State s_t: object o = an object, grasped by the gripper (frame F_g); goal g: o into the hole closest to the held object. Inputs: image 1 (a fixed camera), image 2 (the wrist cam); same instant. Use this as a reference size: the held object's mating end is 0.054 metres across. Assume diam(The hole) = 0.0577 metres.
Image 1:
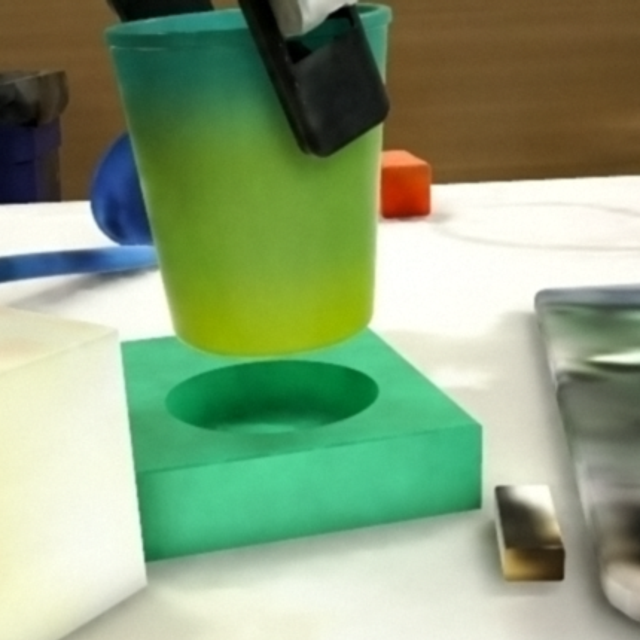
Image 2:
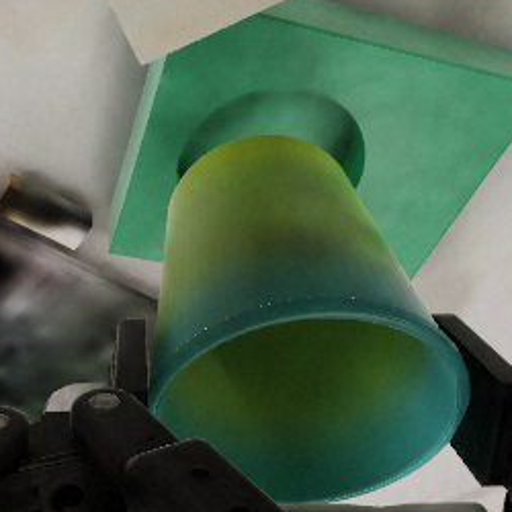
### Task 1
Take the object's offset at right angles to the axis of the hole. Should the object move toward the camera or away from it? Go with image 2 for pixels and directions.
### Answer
away

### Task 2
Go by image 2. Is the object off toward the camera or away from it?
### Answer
toward

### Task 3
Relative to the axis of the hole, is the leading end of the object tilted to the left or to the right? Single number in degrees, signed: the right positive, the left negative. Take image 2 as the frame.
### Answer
1

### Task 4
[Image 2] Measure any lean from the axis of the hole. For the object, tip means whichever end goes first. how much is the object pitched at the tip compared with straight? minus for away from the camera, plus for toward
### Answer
-3°

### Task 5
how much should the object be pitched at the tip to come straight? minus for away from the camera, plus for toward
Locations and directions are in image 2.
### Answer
+3°

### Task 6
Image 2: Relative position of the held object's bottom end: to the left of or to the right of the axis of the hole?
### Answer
left
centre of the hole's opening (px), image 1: (271, 393)
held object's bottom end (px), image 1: (273, 325)
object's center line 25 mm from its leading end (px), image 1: (265, 230)
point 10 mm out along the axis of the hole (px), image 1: (269, 358)
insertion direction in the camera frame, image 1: [0.05, 0.93, 0.36]
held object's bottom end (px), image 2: (257, 211)
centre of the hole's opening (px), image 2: (270, 173)
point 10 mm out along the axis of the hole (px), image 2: (275, 193)
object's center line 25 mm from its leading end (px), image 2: (269, 268)
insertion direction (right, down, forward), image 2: [-0.03, -0.71, 0.70]
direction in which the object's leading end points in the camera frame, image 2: [0.00, -0.69, 0.73]
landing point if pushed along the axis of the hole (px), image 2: (247, 169)
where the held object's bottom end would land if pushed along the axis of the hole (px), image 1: (278, 402)

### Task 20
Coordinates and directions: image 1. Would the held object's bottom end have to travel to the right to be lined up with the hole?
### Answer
no

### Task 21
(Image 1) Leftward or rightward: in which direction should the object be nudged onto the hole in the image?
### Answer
Leftward

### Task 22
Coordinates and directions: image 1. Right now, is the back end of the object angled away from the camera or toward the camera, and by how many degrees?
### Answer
Toward the camera, 2 degrees

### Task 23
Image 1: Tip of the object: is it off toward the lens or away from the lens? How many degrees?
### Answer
Away from the lens, 2°
